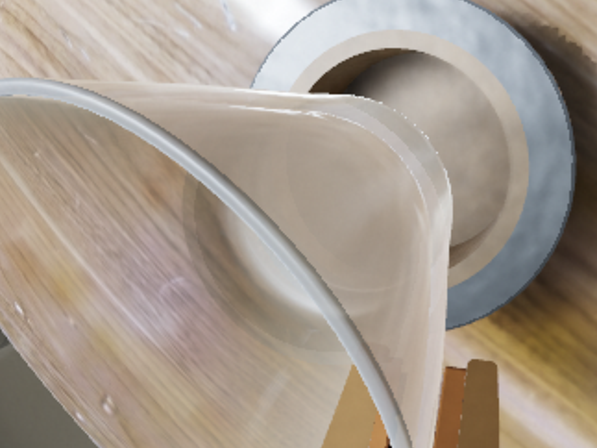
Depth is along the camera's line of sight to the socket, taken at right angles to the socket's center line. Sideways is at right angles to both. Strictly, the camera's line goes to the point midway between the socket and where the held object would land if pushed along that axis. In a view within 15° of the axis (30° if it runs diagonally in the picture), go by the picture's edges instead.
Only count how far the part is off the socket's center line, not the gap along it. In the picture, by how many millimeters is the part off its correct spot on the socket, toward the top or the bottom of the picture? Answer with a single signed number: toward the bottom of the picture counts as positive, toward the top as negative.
+3 mm
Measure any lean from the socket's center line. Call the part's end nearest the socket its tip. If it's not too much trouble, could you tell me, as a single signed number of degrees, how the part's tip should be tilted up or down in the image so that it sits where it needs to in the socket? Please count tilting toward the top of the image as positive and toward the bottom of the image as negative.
-6°
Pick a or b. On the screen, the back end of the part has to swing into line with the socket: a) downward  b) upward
b
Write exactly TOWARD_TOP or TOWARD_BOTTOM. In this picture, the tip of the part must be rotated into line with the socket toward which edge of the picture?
TOWARD_BOTTOM
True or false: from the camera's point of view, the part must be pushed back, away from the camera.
False
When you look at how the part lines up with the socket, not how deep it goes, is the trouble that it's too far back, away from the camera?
Yes
